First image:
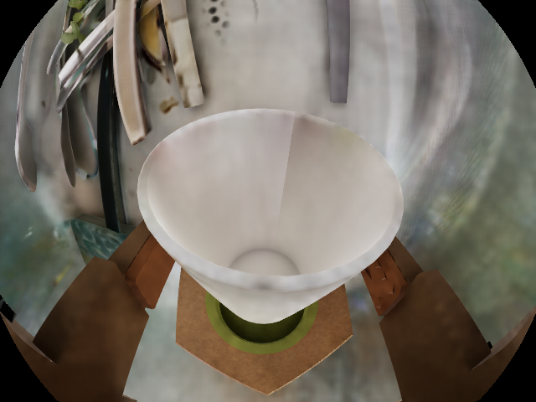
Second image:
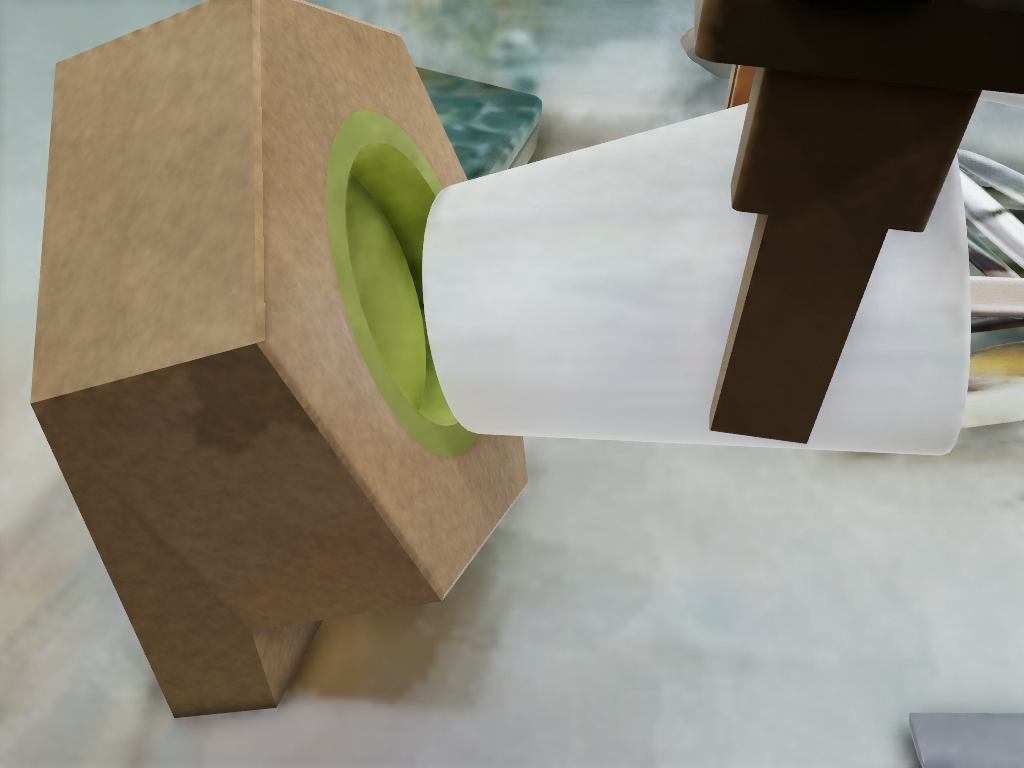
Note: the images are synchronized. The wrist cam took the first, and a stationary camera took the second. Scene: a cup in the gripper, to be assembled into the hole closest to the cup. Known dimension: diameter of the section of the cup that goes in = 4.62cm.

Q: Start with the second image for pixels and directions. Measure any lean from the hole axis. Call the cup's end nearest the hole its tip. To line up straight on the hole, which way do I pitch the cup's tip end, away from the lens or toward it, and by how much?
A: Away from the lens, 1.6°
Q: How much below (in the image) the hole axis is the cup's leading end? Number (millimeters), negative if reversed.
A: 7
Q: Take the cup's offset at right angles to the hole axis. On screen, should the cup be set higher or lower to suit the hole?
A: higher
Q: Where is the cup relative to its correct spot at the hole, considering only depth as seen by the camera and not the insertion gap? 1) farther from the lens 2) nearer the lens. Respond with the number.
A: 1
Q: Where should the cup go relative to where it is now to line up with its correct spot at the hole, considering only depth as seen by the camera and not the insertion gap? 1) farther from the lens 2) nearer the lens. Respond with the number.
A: 2
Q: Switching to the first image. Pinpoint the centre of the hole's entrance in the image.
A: [261, 298]
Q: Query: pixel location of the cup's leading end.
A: [262, 283]
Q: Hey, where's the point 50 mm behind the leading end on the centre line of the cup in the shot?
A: [268, 224]
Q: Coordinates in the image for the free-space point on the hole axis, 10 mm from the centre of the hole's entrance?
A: [261, 294]
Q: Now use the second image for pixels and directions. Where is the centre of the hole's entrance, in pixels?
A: [420, 284]
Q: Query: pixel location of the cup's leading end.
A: [465, 310]
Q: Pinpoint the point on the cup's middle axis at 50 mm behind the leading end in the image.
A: [755, 279]
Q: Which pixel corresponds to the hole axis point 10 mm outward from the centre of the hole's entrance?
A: [472, 270]
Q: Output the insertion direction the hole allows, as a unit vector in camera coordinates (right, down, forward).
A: [-0.93, 0.21, 0.31]
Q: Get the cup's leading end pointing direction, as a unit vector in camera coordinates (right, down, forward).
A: [-0.96, 0.08, 0.26]
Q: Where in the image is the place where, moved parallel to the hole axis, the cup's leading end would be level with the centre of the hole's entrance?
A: [436, 318]
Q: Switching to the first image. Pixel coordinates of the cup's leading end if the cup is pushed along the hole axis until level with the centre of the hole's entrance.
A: [263, 285]
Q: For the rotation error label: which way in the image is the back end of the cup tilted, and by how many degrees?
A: Right, 2.5°
